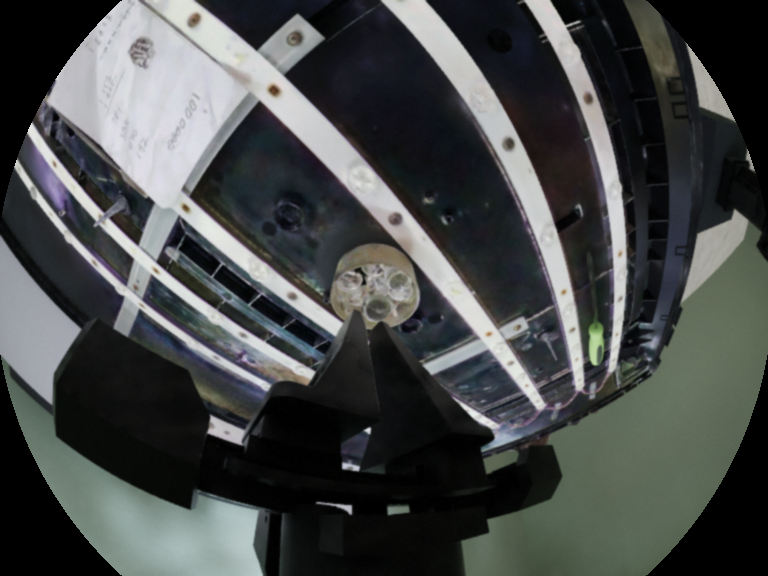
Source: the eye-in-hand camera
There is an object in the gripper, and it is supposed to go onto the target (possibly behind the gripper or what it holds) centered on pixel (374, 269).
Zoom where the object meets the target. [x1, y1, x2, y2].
[330, 230, 430, 330]
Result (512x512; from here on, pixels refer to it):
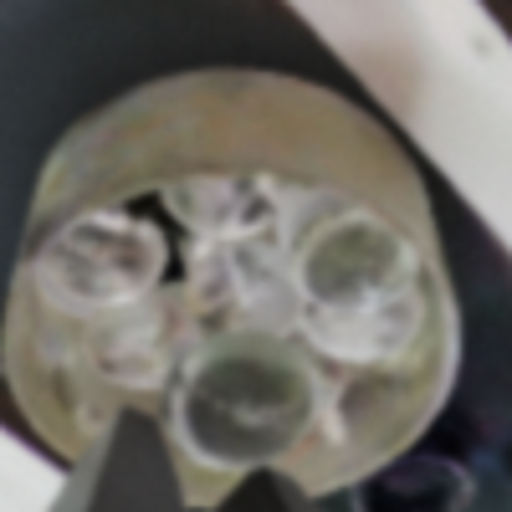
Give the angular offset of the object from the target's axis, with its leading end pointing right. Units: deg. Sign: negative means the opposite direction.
-8
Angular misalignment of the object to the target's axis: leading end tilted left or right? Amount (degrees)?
left, 8°
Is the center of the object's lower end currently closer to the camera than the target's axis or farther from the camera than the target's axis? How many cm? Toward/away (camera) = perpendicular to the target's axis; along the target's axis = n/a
0.0 cm
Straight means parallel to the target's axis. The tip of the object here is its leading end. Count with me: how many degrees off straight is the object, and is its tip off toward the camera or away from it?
12 degrees, away from the camera.
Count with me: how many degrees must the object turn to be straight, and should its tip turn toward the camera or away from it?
12 degrees, toward the camera.
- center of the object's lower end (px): [238, 395]
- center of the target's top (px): [227, 199]
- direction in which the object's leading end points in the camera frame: [-0.17, -0.48, 0.86]
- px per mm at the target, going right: 8.7
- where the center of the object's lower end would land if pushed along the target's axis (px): [234, 199]
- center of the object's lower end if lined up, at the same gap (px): [229, 395]
